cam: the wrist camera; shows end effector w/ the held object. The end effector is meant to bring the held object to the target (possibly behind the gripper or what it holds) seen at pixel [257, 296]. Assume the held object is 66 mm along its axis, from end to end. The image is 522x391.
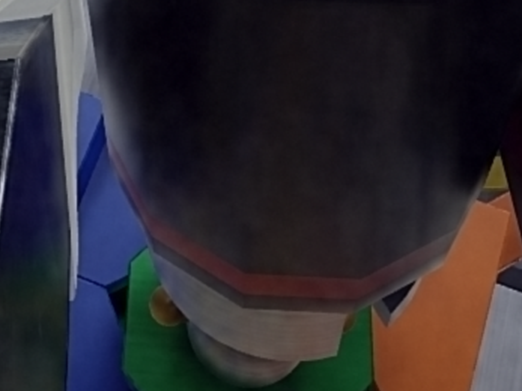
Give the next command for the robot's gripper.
Tilt the held object's back end 12° down in the image, pivoting on its lower end. Shift the held object 2.8 mm left and 6.9 mm down in the image. Then push it straight on.
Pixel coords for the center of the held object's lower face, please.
(285, 217)
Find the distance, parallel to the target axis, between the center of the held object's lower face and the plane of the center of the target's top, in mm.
Hard to tell when looking along the axis: probably 0 to 11 mm. A side view would help.
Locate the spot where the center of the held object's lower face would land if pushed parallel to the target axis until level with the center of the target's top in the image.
(280, 231)
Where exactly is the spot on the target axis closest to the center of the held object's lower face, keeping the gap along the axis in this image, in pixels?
(261, 285)
